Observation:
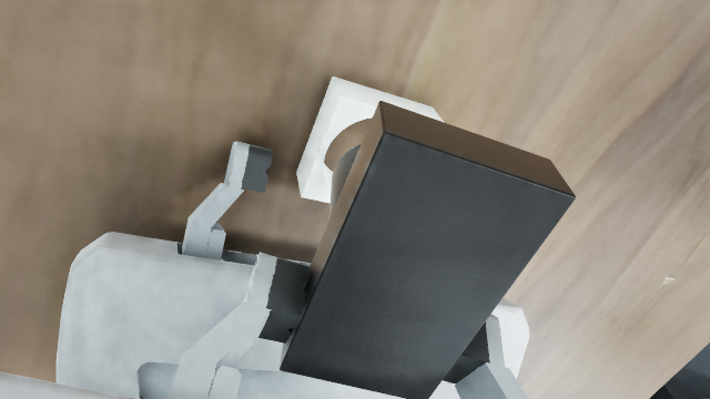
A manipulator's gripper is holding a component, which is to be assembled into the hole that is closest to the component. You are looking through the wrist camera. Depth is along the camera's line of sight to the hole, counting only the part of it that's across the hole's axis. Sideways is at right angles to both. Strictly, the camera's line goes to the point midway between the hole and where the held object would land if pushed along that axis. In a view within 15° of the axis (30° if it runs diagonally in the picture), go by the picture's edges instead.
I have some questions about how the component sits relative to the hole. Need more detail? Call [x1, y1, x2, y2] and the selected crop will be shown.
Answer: [170, 0, 520, 350]
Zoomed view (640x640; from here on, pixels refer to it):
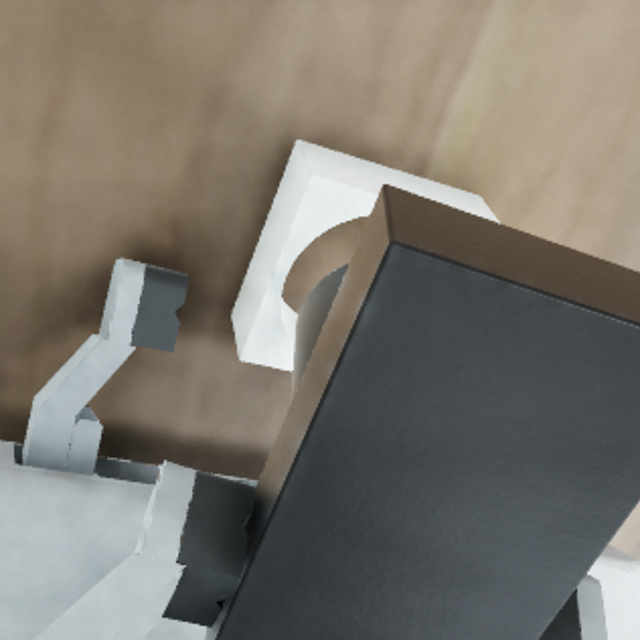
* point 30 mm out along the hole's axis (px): [404, 375]
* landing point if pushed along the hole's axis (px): [361, 279]
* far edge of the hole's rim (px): [399, 363]
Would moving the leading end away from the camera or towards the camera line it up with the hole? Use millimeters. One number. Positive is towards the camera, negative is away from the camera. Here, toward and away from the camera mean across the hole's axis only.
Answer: -6
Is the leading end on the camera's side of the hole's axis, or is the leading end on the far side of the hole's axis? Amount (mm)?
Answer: camera's side, 6 mm
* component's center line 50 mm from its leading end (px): [400, 502]
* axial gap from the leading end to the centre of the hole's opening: 22 mm
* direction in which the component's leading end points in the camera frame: [-0.01, -0.55, 0.83]
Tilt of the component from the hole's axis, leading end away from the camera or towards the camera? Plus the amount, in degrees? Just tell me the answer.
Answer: away, 5.9 degrees
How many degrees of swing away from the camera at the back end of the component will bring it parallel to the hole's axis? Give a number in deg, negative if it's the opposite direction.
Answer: 5.9
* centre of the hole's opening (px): [371, 297]
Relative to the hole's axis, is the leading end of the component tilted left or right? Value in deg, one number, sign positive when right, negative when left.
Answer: 8.9
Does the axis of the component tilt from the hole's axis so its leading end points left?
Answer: no
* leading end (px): [384, 334]
